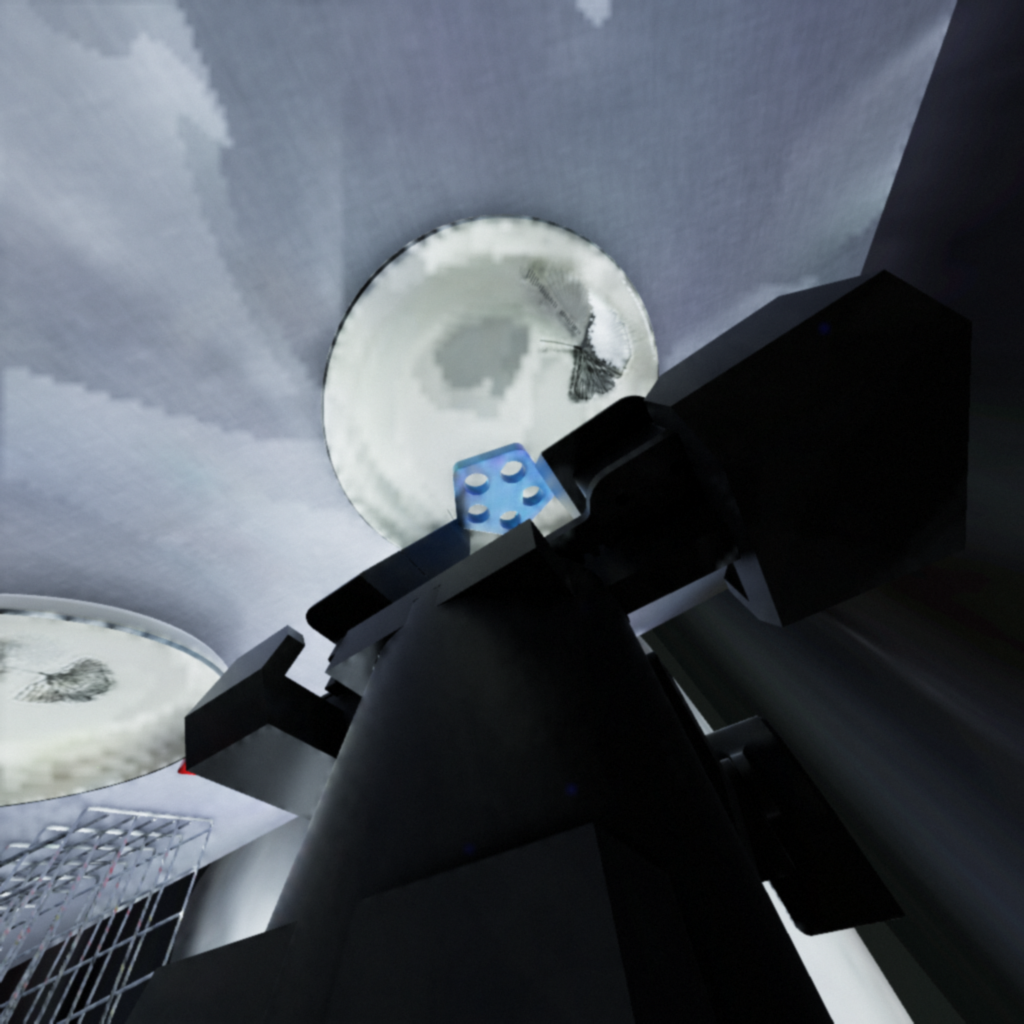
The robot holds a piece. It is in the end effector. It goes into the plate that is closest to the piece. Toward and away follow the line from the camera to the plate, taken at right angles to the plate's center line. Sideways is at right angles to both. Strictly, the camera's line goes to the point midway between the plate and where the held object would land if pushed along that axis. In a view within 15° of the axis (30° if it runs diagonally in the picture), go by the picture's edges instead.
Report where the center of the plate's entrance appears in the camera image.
(515, 445)
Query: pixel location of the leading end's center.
(499, 489)
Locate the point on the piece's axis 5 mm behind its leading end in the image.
(501, 495)
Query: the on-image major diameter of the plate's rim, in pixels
350
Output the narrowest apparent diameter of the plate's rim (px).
315
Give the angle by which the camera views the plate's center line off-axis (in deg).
29
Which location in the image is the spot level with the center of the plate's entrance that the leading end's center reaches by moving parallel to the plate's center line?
(493, 479)
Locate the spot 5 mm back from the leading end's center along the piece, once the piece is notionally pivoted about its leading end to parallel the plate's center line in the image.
(502, 494)
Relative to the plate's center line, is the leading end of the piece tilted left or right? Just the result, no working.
Right
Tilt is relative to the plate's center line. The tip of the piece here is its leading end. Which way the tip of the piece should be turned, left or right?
It should be turned to the left.
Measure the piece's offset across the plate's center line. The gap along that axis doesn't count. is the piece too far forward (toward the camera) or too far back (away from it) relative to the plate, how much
too far back, 8.3 mm
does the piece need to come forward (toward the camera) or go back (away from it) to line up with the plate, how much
forward, 8.3 mm
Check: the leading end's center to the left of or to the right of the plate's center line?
Left
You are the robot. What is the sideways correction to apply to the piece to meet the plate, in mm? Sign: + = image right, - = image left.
+20.7 mm
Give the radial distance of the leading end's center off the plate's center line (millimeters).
22.3
